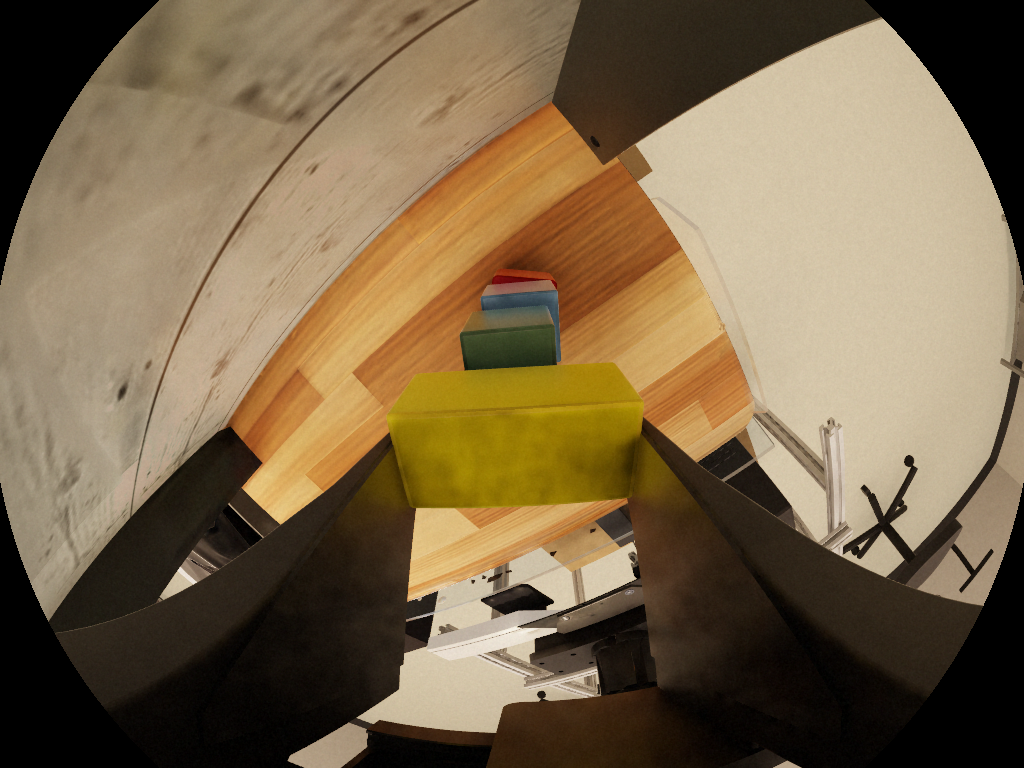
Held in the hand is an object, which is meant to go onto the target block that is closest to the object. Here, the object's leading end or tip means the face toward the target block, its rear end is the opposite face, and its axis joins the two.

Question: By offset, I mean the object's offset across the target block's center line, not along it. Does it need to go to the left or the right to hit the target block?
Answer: left
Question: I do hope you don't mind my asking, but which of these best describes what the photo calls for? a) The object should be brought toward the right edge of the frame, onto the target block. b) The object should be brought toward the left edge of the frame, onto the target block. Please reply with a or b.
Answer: b
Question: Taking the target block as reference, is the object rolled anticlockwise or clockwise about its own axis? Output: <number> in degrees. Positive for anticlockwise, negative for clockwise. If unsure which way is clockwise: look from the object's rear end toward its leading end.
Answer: -2
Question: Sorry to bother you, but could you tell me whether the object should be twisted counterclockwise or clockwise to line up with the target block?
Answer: Counterclockwise
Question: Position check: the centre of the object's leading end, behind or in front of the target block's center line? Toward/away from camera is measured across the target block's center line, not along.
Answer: Behind
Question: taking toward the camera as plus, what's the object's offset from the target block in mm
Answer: -9.4 mm
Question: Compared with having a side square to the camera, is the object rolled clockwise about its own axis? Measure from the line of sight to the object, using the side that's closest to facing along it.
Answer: No
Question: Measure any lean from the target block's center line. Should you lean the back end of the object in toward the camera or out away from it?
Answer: away
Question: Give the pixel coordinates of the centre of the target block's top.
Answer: (511, 373)
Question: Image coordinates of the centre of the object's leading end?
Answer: (517, 410)
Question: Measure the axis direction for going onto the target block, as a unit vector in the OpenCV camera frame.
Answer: [0.02, -0.42, 0.91]
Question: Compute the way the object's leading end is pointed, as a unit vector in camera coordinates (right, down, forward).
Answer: [0.01, -0.38, 0.93]
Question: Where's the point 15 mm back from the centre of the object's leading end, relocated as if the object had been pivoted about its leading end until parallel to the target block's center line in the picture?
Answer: (516, 437)
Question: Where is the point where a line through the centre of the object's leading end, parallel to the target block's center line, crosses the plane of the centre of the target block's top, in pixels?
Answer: (517, 400)
